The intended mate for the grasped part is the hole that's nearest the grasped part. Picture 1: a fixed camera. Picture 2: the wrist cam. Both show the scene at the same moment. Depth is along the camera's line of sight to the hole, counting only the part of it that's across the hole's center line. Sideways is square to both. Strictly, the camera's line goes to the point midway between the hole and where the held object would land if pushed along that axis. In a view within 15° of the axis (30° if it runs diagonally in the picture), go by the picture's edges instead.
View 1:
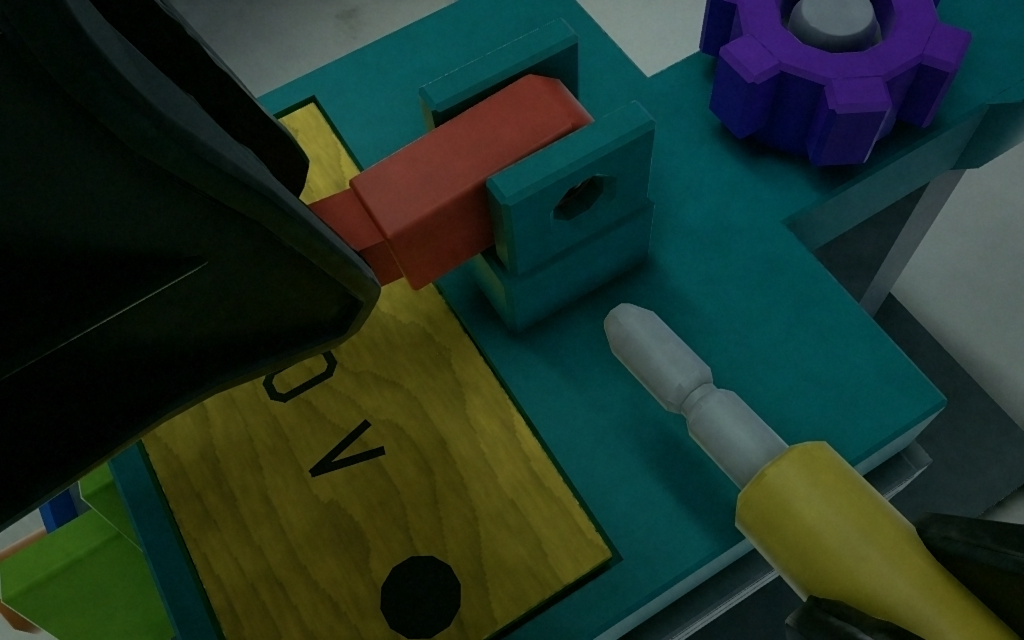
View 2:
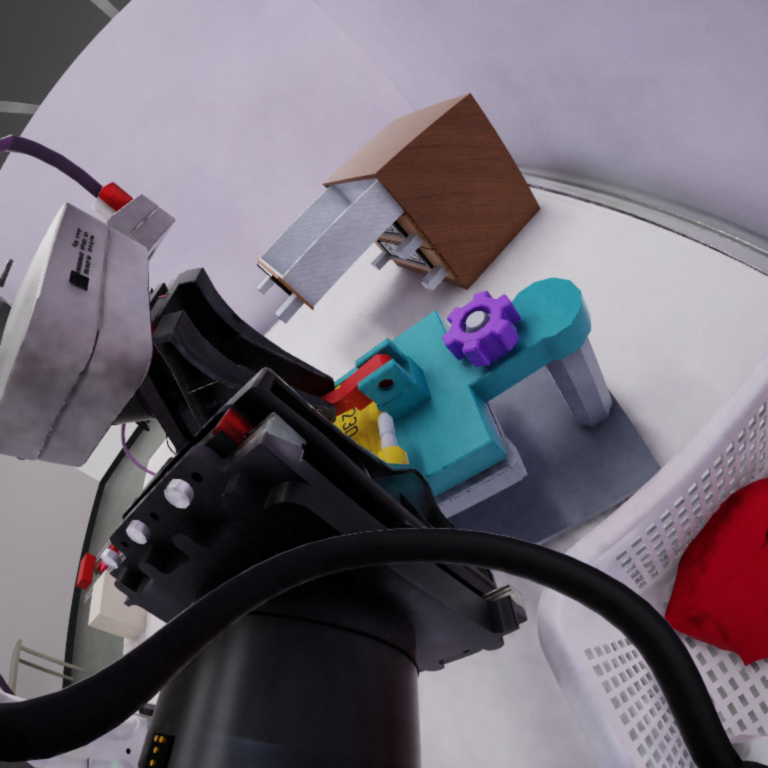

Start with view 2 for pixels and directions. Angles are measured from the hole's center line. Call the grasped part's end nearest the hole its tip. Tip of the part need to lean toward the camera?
Yes
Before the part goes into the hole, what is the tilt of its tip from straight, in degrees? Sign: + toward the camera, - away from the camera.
-9°
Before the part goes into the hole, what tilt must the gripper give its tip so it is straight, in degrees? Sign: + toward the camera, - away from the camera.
+9°
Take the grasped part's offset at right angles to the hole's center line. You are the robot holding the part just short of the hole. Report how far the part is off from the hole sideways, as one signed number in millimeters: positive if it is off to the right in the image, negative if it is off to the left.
-4.3 mm
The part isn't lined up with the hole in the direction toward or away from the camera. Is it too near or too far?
Too far
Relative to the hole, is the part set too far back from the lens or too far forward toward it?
Too far back from the lens, 4.7 mm.
